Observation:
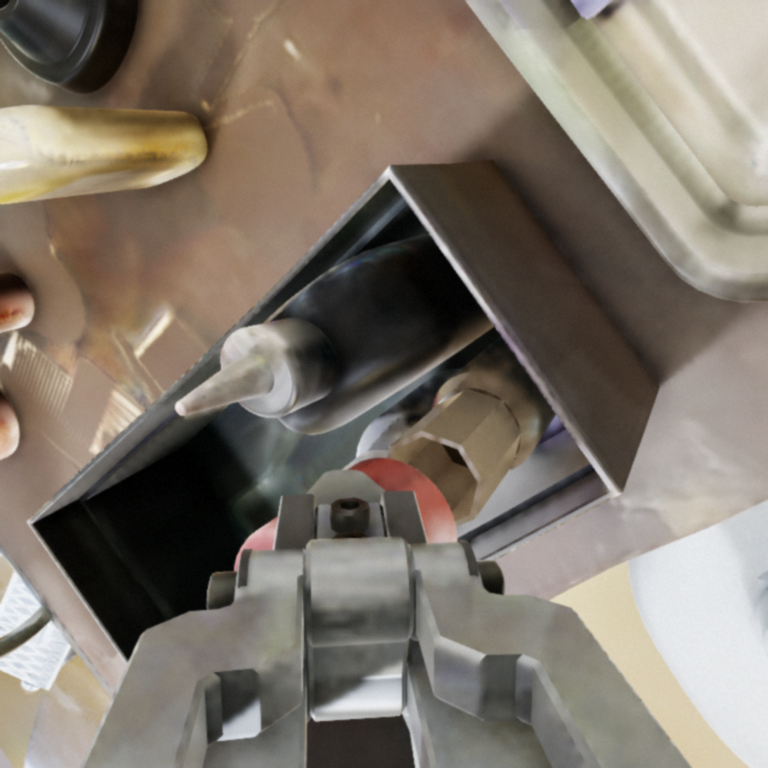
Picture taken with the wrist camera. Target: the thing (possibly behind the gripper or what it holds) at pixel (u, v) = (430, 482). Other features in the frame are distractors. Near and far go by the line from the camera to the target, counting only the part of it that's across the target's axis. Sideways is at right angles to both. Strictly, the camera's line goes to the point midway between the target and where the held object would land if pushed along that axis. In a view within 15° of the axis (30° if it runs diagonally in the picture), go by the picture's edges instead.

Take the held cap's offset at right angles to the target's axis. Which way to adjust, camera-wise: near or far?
Near.
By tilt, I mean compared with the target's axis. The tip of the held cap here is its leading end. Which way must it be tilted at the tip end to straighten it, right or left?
left
